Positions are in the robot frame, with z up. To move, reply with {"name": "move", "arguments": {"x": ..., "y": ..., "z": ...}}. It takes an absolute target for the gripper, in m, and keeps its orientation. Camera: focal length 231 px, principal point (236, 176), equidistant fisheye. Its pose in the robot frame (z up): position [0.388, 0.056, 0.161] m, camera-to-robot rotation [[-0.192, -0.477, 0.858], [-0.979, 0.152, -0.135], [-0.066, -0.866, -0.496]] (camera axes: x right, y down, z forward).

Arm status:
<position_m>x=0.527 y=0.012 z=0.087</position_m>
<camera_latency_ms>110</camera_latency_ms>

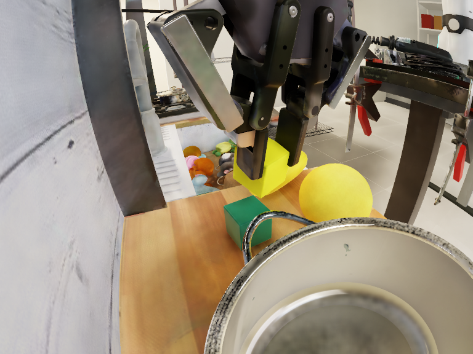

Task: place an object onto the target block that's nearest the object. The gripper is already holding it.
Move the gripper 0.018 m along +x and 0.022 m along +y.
{"name": "move", "arguments": {"x": 0.545, "y": 0.034, "z": 0.087}}
